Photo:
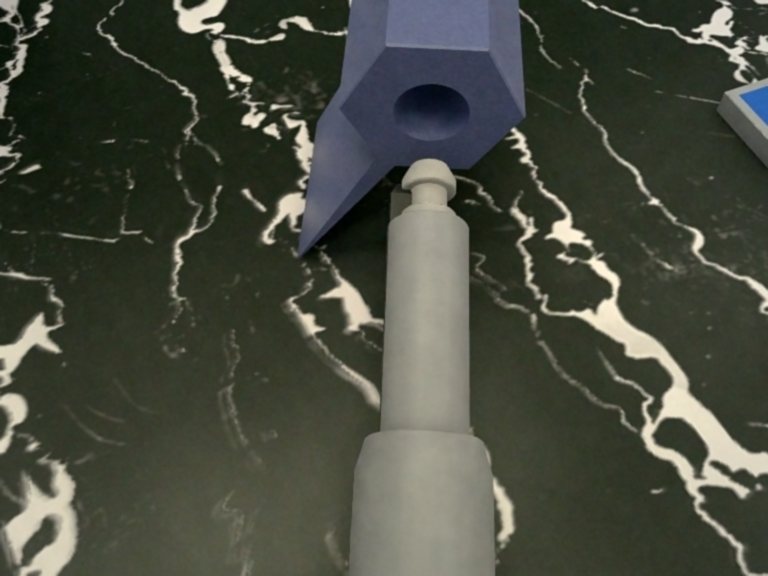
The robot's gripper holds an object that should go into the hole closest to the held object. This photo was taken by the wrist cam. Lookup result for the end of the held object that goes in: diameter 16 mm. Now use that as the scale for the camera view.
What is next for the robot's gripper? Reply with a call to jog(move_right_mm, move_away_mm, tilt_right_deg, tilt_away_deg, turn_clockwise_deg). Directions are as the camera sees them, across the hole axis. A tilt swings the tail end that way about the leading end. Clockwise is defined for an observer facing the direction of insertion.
jog(0.0, -0.2, -1, -9, 0)
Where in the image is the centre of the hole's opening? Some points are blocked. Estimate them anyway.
(431,113)
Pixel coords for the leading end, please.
(429,168)
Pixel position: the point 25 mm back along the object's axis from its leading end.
(427,279)
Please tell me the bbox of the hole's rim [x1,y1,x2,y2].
[392, 84, 469, 140]
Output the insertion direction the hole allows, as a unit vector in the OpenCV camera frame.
[0.06, -0.85, 0.53]
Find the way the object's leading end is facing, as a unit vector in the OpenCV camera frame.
[0.04, -0.92, 0.39]
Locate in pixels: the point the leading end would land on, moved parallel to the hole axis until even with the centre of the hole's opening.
(431,114)
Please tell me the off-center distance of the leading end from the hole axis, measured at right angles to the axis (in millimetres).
0
